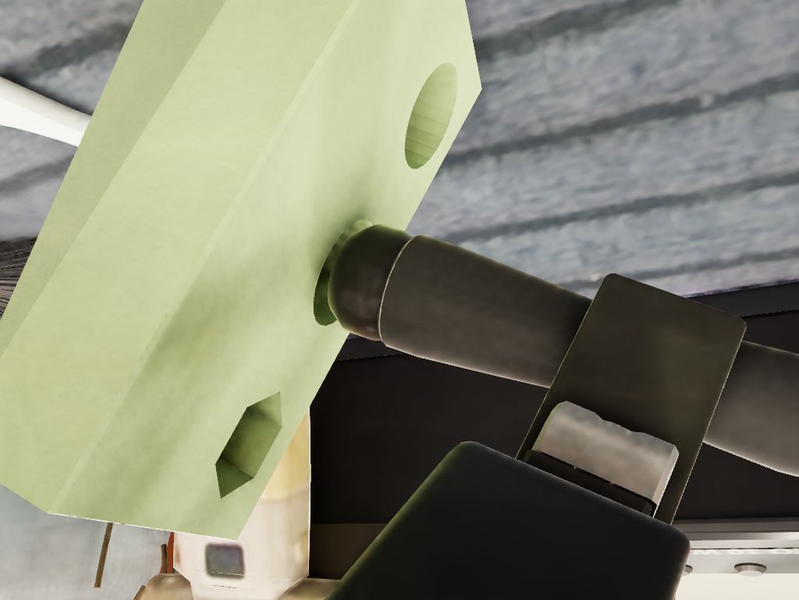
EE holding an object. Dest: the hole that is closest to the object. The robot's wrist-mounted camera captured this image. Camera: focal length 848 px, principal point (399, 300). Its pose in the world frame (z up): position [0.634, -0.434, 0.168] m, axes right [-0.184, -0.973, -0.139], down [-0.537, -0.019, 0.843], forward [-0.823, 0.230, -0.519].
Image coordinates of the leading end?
(341, 270)
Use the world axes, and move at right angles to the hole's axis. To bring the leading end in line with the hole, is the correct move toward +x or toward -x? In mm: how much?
5.8 mm -x
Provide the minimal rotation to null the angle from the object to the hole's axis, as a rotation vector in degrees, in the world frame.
[-5, -1, -3]
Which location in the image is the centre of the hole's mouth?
(345, 273)
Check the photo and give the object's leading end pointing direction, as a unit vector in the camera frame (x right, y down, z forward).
[-0.90, -0.29, 0.32]
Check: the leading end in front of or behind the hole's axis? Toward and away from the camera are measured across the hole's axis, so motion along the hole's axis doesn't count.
In front
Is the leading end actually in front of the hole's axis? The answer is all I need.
Yes
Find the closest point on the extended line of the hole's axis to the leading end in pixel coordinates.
(352, 276)
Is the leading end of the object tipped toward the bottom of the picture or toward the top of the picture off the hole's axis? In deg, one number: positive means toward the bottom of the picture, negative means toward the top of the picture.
6
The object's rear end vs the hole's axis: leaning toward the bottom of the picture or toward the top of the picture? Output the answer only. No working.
Up
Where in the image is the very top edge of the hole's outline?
(369, 220)
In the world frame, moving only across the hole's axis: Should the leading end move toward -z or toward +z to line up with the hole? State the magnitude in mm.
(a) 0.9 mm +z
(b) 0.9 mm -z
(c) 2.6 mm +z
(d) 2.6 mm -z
d
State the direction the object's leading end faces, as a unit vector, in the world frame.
[0.06, 0.96, -0.28]
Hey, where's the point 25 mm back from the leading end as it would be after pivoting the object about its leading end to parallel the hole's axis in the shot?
(460, 324)
